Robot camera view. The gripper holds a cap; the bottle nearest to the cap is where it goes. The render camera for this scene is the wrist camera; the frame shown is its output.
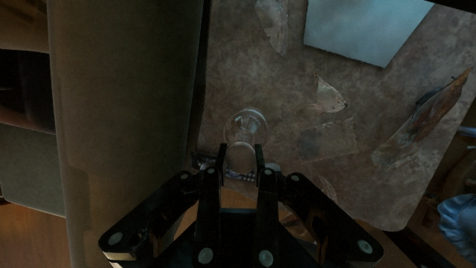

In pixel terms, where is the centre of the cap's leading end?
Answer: (240, 154)
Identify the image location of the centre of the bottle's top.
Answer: (244, 141)
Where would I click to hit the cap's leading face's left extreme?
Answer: (225, 150)
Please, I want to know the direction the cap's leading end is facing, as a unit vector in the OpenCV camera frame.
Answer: [0.10, -0.20, 0.97]
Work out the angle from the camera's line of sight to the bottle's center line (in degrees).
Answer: 16.0
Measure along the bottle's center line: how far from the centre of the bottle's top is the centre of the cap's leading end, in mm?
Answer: Can't tell exactly at this size: about 21 to 40 mm. A closer look would help.
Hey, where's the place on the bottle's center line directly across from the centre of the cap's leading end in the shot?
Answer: (242, 150)
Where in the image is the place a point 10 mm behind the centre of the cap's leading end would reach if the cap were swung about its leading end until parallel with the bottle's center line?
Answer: (240, 158)
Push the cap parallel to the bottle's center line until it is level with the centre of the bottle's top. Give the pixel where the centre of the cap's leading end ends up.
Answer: (243, 145)
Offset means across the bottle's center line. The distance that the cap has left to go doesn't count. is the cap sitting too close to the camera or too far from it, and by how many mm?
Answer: too far from the camera, 4 mm
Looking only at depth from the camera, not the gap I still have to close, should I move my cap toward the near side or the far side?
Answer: Toward the near side.
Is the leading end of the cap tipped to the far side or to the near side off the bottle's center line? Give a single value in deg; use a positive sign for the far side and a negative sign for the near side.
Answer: 1.0
